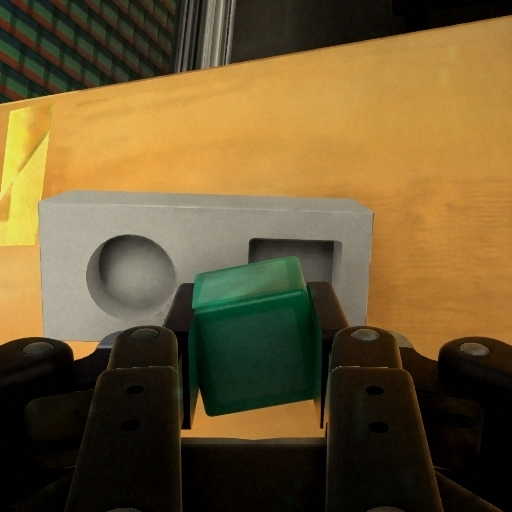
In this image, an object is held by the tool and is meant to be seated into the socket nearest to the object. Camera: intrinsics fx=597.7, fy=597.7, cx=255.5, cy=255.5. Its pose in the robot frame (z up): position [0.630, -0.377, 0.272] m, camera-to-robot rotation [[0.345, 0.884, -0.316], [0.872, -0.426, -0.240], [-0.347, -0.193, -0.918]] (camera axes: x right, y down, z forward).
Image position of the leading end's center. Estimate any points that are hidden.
(254, 310)

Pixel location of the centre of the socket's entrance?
(293, 283)

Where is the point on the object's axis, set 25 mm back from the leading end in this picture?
(254, 348)

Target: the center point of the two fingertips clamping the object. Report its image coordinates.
(254, 316)

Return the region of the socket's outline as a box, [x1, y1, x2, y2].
[246, 237, 342, 326]

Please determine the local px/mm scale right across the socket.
3.1

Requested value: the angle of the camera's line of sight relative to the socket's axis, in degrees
15°

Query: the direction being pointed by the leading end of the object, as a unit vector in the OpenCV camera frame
[0.00, -0.27, 0.96]

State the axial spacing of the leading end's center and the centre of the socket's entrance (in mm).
30.4 mm

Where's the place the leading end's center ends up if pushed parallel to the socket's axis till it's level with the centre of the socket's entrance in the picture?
(253, 283)

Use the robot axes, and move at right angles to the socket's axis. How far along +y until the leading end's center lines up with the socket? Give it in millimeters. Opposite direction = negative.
11.4

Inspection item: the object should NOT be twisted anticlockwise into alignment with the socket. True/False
True

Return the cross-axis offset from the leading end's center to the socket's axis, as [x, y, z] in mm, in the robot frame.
[4.5, 11.4, -4.8]

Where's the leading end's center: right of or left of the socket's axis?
Left

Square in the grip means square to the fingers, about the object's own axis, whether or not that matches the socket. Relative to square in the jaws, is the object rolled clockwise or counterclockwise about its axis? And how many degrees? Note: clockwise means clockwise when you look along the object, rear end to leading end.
Counterclockwise, 11°

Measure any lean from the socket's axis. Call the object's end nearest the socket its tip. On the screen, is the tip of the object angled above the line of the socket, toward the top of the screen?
Yes

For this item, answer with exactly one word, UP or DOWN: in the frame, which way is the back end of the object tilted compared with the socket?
DOWN

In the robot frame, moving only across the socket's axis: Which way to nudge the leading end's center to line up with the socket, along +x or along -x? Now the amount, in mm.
+x, 4.5 mm

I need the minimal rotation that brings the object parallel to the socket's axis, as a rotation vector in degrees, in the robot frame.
[-2, -3, 2]
